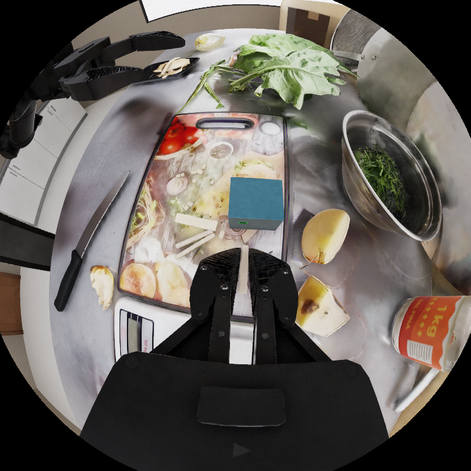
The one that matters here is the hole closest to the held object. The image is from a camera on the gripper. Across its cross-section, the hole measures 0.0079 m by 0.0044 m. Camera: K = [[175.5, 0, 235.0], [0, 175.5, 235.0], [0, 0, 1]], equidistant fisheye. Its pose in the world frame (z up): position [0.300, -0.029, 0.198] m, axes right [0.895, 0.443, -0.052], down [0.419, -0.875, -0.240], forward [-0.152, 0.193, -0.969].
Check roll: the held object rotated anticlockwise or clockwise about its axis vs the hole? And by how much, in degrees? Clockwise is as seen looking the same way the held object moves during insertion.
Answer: Unclear from this view: probably between 63° clockwise and 1° clockwise. A closer look or another angle would help.
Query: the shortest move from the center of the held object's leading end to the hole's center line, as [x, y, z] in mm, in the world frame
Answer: [-2.6, -1.1, -0.3]
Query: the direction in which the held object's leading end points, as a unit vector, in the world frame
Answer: [-0.39, 0.92, -0.01]
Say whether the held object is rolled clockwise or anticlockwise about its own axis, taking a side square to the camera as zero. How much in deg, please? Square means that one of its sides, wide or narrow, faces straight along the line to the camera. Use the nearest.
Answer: Can't tell exactly from this view: somewhere between 69° clockwise and 7° clockwise. A closer look or another angle would help.
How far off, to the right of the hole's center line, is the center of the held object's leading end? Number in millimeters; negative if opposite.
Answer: +2.8
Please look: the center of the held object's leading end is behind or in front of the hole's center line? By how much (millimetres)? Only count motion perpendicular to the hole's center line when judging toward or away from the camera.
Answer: Can't tell exactly from this view: somewhere between 7.0 mm in front and 7.0 mm behind. A closer look or another angle would help.
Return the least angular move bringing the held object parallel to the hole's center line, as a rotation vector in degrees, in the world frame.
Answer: [1, 0, 0]
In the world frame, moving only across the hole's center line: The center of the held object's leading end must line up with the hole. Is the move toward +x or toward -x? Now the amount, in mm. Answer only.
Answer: 2.6 mm -x
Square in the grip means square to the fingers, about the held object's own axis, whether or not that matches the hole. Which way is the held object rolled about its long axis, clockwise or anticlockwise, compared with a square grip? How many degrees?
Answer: Unclear from this view: somewhere between 34° clockwise and 28° anticlockwise. A closer look or another angle would help.
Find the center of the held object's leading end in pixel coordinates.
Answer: (245, 245)
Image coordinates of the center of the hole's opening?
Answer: (243, 222)
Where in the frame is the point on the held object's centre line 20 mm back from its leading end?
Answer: (244, 266)
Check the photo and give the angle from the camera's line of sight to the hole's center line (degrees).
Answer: 72
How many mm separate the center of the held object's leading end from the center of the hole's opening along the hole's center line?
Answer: 22.5 mm
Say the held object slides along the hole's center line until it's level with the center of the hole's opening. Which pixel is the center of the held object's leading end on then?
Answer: (245, 222)
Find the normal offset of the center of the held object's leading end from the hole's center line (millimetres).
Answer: 2.8
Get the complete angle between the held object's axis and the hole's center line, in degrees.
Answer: 1
